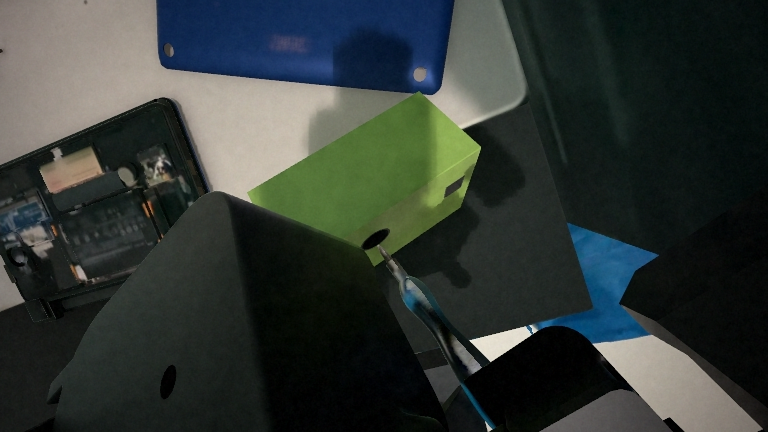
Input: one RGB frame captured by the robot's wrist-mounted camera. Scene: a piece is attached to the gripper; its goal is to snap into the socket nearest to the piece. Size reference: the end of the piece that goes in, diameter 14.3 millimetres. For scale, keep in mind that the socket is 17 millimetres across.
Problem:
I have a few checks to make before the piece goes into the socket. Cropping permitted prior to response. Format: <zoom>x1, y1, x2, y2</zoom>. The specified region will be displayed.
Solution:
<zoom>320, 200, 450, 330</zoom>
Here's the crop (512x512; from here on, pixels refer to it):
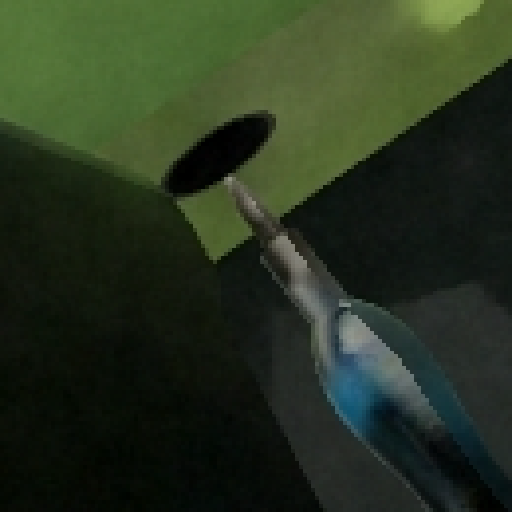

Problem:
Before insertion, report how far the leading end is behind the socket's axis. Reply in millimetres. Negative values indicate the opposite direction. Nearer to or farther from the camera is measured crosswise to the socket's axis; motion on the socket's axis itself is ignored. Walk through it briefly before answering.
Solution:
Leading end at (228, 177), socket at (218, 156)
Gap along the axis ≈ 2.7 mm
Pushed straight in, it lands at (218, 163)
Its miss has a component of 4.9 px away from the viewer
Scale that way ≈ 2.46 px/mm
Offset = 4.9 / 2.46 = 2.0 mm
Answer: 2.0

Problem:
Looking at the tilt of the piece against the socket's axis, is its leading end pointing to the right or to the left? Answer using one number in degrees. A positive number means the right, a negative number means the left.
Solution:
-2
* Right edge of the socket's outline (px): (268, 121)
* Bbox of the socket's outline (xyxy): [166, 116, 269, 195]
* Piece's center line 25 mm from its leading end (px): (339, 324)
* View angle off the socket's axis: 70°
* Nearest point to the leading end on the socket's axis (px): (228, 171)
